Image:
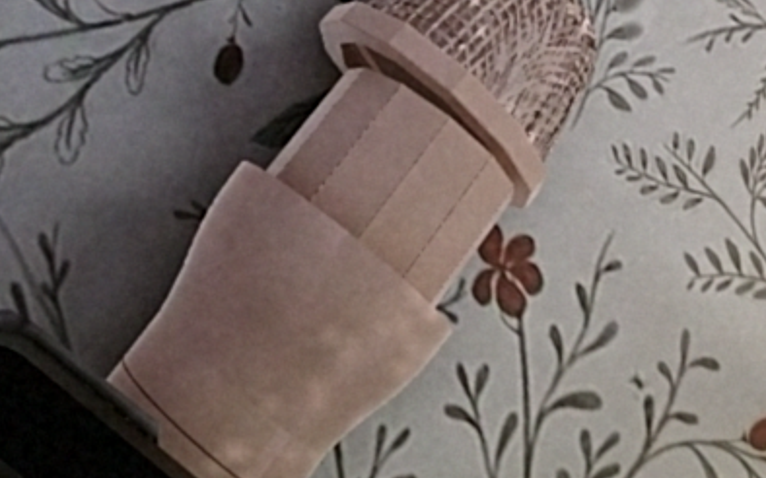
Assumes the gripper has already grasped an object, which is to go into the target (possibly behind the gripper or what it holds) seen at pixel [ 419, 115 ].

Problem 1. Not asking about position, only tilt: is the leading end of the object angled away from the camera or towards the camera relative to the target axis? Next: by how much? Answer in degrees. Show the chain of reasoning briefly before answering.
If it were straight, the object would be seen about 77° from end-on
It's seen about 77° from end-on
Its rear end leans 77 - 77 = 0°
Final answer: 0°

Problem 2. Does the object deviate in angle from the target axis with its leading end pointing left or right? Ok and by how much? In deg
4° left

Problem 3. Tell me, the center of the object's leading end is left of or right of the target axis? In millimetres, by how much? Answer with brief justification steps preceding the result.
Leading end at (428, 133), target at (419, 115)
Gap along the axis ≈ 2.6 mm
Pushed straight in, it lands at (438, 123)
Its miss has a component of 18.8 px right
Scale that way ≈ 5.5 px/mm
Offset = 18.8 / 5.5 = 3.4 mm
Final answer: 3.4 mm right

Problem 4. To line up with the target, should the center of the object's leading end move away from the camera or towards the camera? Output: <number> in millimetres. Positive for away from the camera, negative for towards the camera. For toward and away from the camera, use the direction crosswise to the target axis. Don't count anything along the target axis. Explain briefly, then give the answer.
Leading end at (428, 133), target at (419, 115)
Gap along the axis ≈ 2.6 mm
Pushed straight in, it lands at (438, 123)
Its miss has a component of 6.7 px towards the camera
Scale that way ≈ 1.3 px/mm
Offset = 6.7 / 1.3 = 5.2 mm
Final answer: 5.2

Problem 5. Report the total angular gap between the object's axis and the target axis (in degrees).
4
